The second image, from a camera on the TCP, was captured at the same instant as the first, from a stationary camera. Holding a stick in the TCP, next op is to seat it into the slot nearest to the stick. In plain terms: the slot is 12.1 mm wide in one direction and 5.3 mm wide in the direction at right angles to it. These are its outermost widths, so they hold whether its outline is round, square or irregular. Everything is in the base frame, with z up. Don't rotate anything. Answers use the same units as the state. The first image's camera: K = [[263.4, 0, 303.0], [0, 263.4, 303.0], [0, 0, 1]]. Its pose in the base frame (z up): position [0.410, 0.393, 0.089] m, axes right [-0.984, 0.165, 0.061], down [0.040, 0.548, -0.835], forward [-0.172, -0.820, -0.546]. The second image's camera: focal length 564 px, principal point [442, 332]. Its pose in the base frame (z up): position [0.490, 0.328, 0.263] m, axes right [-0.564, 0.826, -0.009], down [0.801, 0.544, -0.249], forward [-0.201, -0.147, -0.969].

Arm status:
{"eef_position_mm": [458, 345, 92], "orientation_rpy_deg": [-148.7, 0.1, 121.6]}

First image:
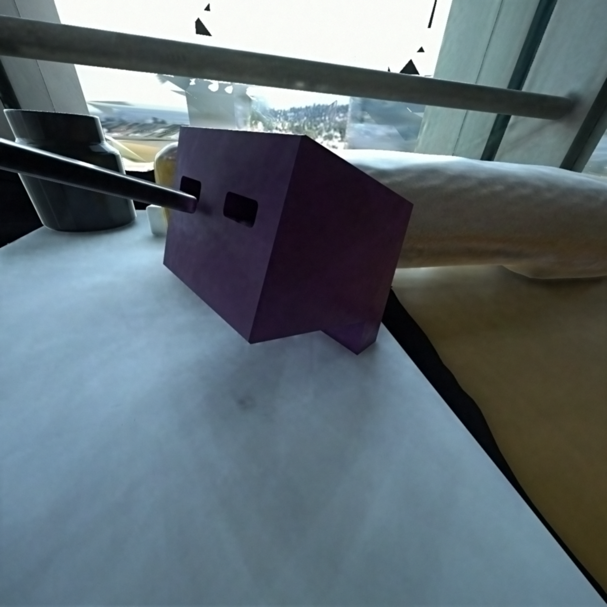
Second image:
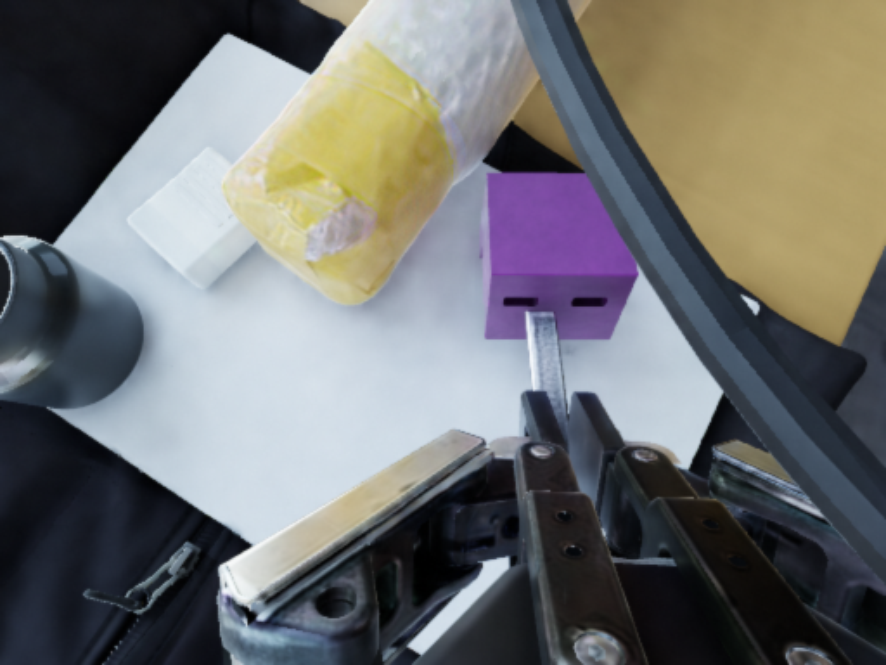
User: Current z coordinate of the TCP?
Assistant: 92 mm

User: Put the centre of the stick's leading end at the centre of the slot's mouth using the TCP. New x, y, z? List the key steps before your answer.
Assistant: Now at [458, 345, 92]
Move by [1, -8, 2]
x: 458 + 1 = 459
y: 345 - 8 = 337
z: 92 + 2 = 94
So: [459, 337, 94]
